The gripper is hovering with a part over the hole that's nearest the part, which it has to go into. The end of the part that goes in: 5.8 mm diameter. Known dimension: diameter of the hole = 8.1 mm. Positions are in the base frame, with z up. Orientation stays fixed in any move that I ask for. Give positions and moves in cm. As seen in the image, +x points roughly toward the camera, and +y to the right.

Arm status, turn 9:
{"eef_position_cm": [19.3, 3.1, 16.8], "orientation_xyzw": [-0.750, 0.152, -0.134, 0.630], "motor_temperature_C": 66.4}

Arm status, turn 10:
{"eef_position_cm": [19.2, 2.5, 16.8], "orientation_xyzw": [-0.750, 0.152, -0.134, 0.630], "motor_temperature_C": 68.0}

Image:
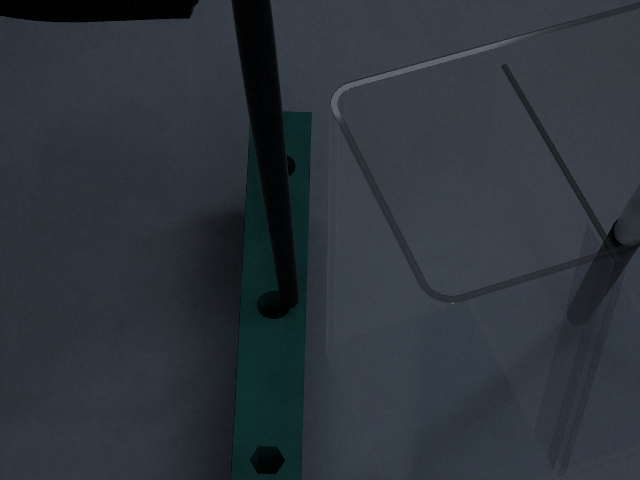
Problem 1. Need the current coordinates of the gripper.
[19.2, 2.5, 16.8]

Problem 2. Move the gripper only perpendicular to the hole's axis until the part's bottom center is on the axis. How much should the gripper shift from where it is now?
[-0.2, -0.4, 0.0]
